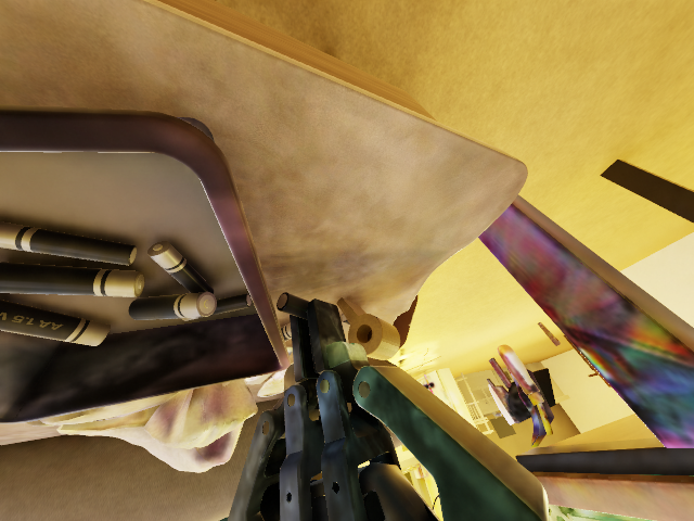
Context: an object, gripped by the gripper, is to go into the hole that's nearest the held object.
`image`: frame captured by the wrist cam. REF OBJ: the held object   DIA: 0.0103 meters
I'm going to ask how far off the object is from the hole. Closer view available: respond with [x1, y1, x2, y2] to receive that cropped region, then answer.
[290, 260, 410, 380]
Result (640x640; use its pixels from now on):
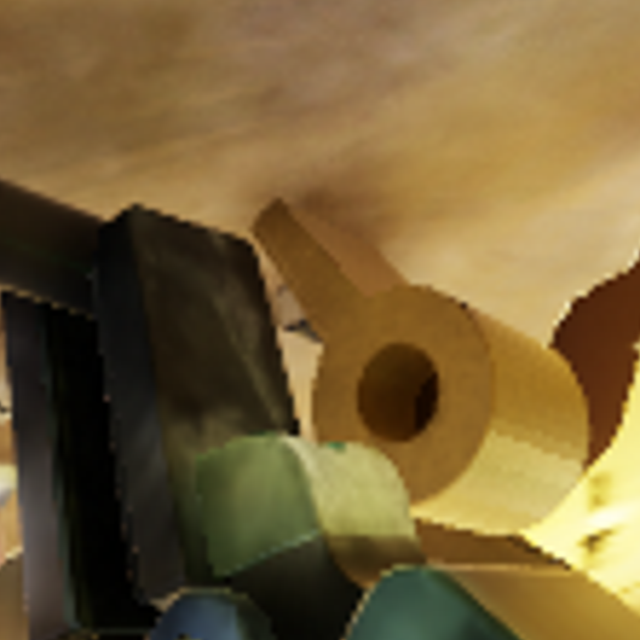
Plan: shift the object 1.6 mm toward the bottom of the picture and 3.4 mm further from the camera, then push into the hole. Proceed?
No. Swing the object's rear end 3.2° nearer to the camera, pivoting on its leading end. Then make that move, and push it straight in.
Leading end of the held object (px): [255, 325]
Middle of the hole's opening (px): [397, 392]
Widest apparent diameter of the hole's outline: 103 px
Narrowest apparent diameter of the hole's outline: 82 px
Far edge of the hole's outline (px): [359, 377]
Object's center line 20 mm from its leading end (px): [139, 282]
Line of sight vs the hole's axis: 33.6°
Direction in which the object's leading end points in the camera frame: [0.63, 0.42, 0.66]
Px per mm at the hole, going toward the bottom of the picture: 7.1
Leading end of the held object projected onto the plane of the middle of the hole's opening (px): [418, 387]
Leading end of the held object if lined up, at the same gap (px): [232, 331]
